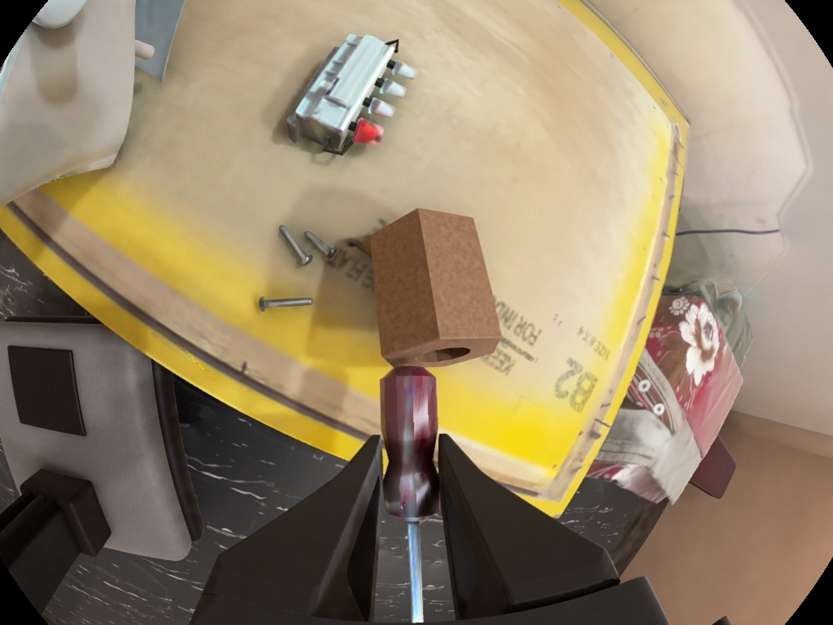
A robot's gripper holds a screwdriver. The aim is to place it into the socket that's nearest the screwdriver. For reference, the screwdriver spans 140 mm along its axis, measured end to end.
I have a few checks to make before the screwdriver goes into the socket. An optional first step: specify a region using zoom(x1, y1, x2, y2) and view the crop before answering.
zoom(250, 300, 500, 550)
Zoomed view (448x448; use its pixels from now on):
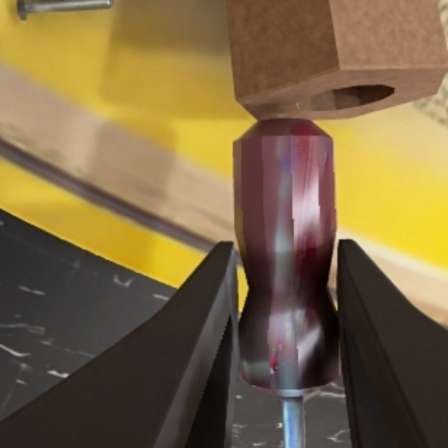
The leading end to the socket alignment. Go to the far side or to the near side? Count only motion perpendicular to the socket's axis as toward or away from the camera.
Far side
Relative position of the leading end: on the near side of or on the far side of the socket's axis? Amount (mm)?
3 mm to the near side
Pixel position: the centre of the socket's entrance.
(346, 98)
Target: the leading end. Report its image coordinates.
(283, 122)
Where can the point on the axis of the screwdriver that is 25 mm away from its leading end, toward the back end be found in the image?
(286, 243)
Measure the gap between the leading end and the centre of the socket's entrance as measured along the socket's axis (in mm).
4
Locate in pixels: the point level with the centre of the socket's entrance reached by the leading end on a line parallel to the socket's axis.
(281, 104)
